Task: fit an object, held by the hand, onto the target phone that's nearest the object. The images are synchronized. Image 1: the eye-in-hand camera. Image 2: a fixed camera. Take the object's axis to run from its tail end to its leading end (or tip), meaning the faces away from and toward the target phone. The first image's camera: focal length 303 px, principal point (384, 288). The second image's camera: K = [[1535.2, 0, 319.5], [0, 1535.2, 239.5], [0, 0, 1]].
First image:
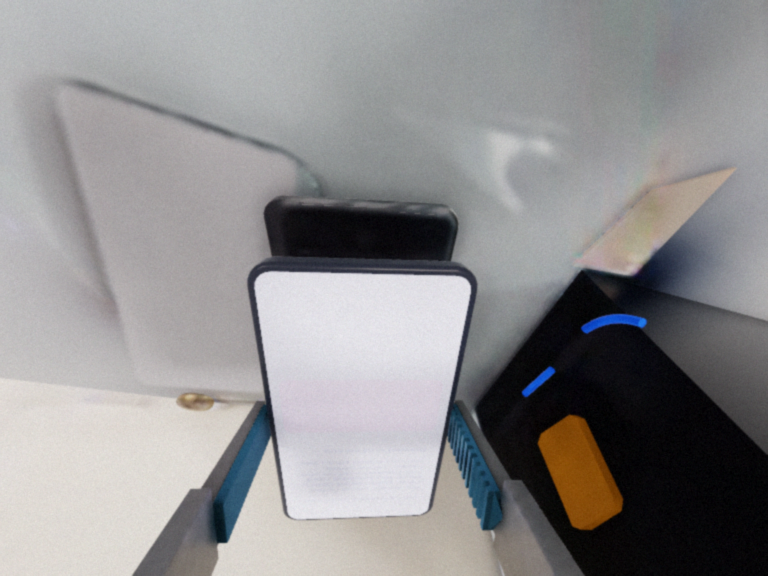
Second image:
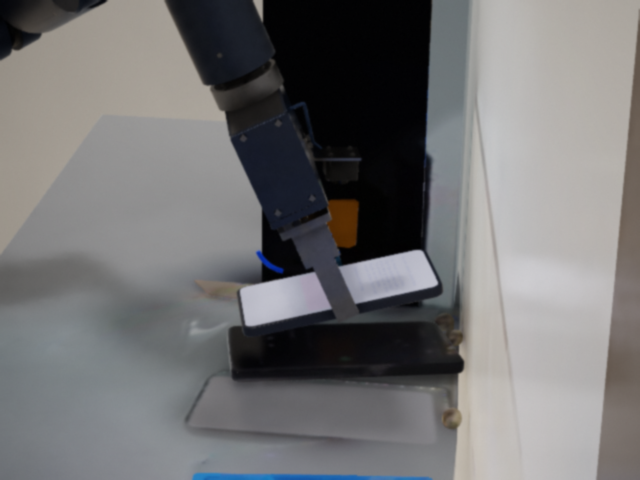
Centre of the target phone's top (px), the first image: (362, 350)
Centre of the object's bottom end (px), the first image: (361, 409)
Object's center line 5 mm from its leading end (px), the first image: (361, 418)
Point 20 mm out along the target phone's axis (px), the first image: (361, 379)
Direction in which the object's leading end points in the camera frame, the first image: [-0.06, -0.44, 0.90]
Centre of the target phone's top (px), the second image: (342, 343)
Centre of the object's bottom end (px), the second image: (338, 296)
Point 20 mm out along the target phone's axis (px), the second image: (343, 320)
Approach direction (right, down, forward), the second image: [-0.02, 0.94, 0.35]
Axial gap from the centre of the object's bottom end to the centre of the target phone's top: 39.7 mm
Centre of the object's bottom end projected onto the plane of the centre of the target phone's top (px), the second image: (337, 343)
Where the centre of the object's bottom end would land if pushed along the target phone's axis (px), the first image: (362, 345)
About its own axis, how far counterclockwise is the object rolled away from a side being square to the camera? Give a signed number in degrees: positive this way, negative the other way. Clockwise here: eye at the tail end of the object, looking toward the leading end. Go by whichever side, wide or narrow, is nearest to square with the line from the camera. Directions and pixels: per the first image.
-1
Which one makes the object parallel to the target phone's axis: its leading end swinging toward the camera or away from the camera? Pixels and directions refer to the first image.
Toward
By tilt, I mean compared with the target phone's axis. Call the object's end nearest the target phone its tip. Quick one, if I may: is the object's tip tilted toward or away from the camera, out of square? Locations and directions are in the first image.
Away
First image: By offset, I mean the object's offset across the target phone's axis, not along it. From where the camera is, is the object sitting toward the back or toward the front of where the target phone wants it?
front
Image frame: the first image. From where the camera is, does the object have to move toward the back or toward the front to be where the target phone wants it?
back
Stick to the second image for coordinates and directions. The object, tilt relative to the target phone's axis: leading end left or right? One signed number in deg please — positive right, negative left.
12
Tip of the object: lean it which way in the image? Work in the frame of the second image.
Left
